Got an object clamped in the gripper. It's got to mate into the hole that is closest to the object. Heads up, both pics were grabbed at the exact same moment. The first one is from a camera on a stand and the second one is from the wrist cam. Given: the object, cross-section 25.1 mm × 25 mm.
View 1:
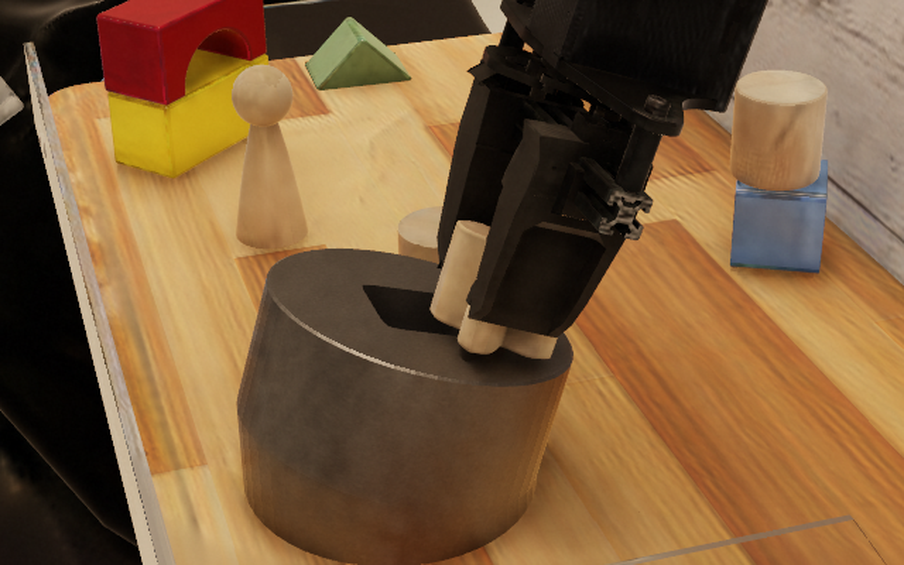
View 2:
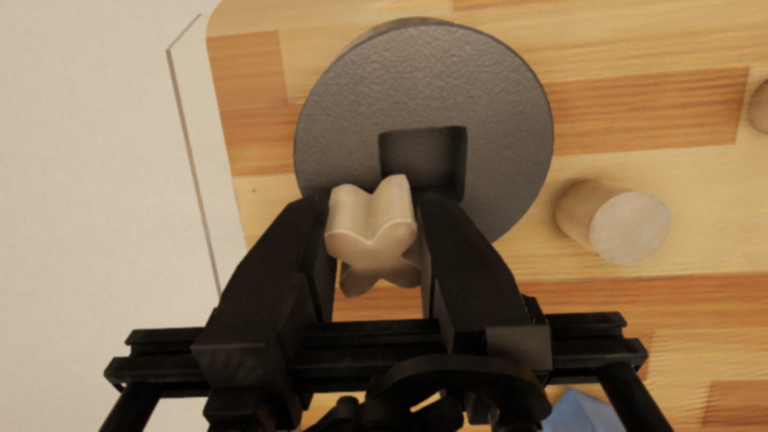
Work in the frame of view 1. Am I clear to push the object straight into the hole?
No. Twist the object 8° clockwise, as seen from its rear end. Shift the object 18.0 mm left and 9.6 mm away from the camera. Then push it straight in.
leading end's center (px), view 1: x=488, y=335
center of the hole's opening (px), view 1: x=421, y=311
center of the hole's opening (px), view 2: x=422, y=170
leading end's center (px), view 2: x=376, y=210
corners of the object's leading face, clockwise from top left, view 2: x=329, y=185, x=407, y=170, x=418, y=233, x=349, y=245
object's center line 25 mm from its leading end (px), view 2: x=375, y=260
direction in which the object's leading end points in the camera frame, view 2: [-0.01, -0.56, 0.83]
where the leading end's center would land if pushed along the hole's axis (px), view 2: x=376, y=207
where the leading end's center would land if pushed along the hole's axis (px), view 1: x=485, y=343
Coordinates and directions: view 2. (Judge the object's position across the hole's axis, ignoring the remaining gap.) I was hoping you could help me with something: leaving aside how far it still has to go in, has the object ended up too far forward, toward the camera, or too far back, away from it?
back
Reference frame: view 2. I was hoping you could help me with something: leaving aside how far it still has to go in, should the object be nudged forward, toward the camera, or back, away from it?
forward
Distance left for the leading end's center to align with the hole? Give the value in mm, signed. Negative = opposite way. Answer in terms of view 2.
-16.7
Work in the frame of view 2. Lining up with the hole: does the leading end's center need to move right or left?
right
